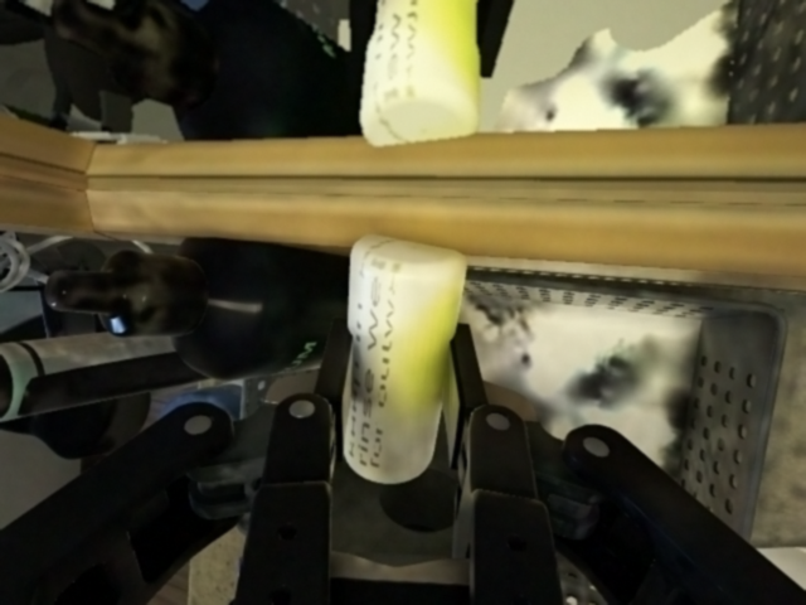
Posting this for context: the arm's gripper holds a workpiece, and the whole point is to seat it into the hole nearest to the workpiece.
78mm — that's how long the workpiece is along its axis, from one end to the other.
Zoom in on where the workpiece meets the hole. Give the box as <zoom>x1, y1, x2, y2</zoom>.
<zoom>130, 105, 630, 605</zoom>
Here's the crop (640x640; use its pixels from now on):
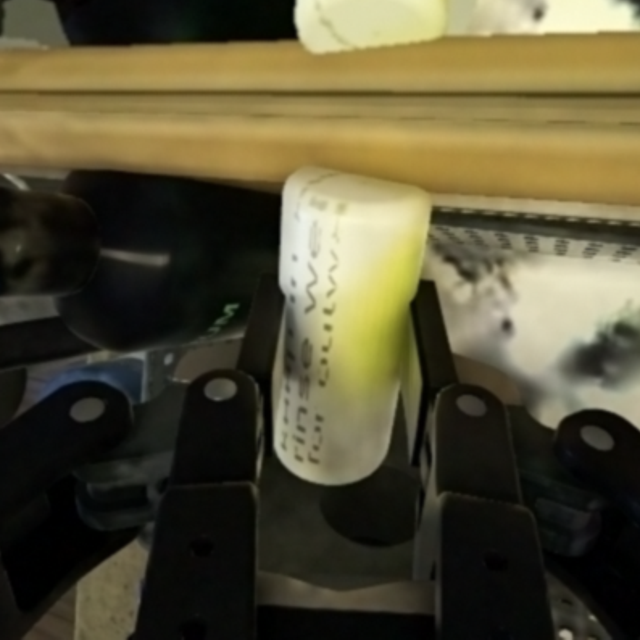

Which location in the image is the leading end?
(329, 445)

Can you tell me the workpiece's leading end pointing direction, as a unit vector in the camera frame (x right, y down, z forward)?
[-0.08, 0.87, 0.48]

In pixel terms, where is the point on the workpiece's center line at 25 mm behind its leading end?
(336, 375)

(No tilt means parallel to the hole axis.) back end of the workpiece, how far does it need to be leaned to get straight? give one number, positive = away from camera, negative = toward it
+6°

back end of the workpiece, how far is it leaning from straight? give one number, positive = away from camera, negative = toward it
-6°

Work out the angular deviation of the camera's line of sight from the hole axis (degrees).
44

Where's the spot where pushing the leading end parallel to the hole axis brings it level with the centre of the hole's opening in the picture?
(325, 504)

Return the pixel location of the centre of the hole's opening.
(374, 501)

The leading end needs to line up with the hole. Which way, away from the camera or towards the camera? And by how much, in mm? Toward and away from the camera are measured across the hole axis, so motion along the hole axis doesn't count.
3 mm away

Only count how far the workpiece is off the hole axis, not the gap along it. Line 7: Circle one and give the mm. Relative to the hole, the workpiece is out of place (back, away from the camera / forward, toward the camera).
Forward, toward the camera, 3 mm

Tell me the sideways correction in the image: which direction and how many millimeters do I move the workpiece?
Right, 14 mm

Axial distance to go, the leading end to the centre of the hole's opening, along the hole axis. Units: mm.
22 mm
